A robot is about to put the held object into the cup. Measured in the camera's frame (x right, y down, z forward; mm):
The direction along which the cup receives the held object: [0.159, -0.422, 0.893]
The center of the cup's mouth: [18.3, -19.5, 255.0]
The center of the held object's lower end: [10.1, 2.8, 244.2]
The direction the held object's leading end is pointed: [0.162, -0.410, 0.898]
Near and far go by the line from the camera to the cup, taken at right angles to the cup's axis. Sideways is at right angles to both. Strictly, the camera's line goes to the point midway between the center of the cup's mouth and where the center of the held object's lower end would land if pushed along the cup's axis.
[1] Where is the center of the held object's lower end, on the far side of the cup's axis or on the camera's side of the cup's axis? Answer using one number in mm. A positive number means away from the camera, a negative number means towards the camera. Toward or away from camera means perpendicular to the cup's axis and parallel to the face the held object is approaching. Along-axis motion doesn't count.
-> 16.3

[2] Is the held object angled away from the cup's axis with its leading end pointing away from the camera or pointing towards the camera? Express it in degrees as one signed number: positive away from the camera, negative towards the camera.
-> 1

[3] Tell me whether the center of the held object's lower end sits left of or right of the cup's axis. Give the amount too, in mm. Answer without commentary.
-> left, 1.5 mm
